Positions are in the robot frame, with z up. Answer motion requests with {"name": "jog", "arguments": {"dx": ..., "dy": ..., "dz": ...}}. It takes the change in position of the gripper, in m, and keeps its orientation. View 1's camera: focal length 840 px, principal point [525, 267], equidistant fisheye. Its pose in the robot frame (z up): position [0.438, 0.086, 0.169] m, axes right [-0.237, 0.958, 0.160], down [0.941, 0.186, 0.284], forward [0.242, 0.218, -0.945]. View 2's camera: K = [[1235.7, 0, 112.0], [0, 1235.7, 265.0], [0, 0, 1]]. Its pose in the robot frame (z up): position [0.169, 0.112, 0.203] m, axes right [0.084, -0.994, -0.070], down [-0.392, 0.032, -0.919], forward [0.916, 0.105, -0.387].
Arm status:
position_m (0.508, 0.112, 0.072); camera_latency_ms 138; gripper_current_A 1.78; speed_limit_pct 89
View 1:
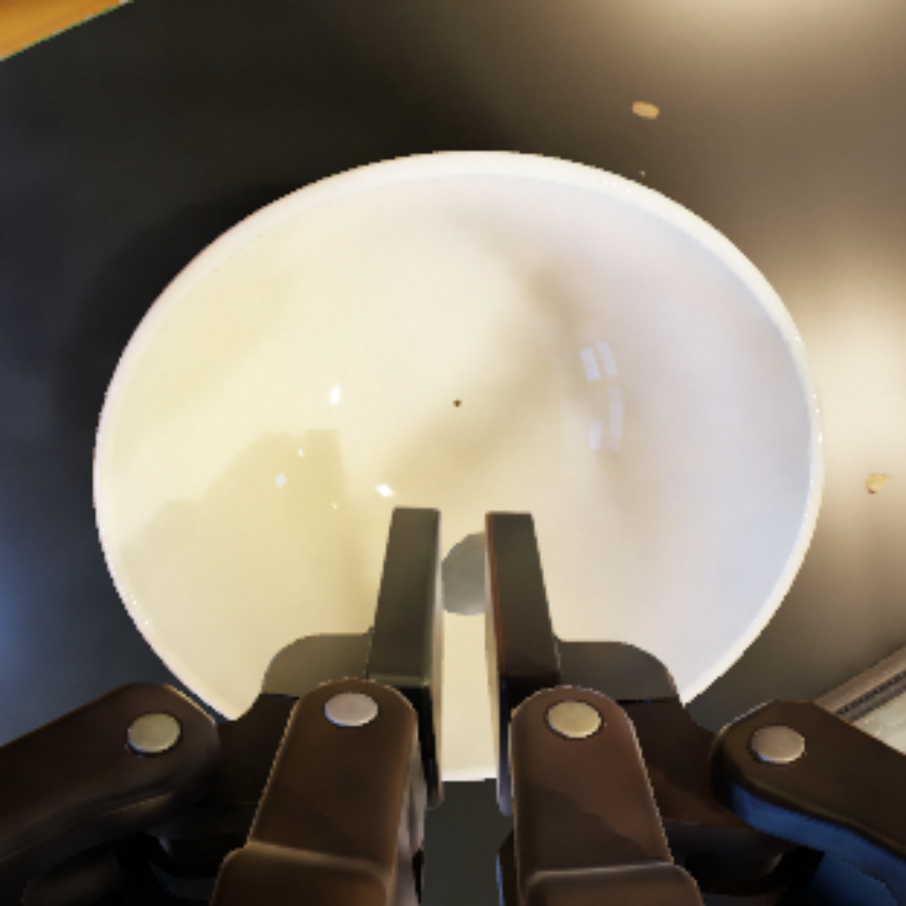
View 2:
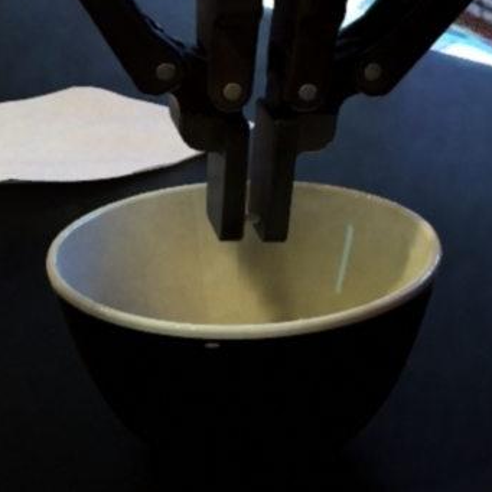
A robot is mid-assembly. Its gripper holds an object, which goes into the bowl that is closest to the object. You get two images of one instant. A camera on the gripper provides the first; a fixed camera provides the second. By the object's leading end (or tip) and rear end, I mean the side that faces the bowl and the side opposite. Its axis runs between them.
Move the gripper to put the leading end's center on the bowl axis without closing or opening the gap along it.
{"name": "jog", "arguments": {"dx": -0.001, "dy": 0.000, "dz": 0.000}}

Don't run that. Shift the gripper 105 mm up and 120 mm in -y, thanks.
{"name": "jog", "arguments": {"dx": 0.000, "dy": -0.120, "dz": 0.105}}

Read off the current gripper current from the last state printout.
1.78 A
